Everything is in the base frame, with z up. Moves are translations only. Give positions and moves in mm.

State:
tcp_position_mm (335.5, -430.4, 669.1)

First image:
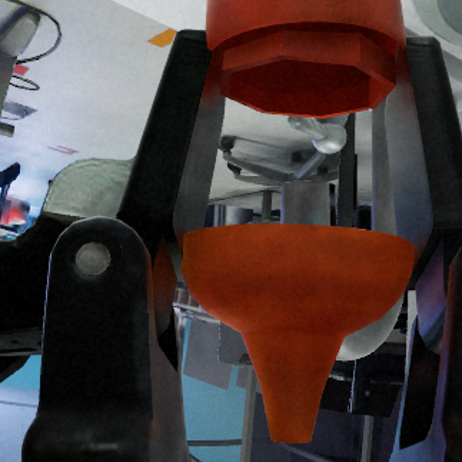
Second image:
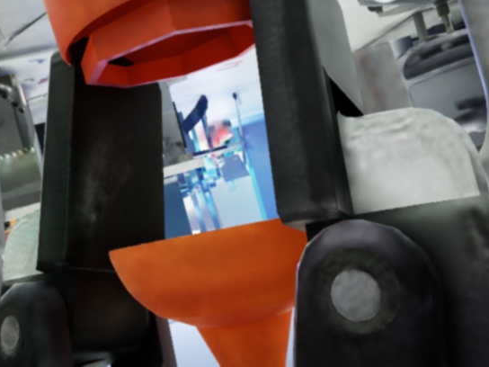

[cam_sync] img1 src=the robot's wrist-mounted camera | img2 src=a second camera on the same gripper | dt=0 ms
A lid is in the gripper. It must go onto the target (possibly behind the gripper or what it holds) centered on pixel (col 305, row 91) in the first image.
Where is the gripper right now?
(335.5, -430.4, 669.1)
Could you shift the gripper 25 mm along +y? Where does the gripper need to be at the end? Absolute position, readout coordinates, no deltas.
(335.5, -405.4, 669.1)
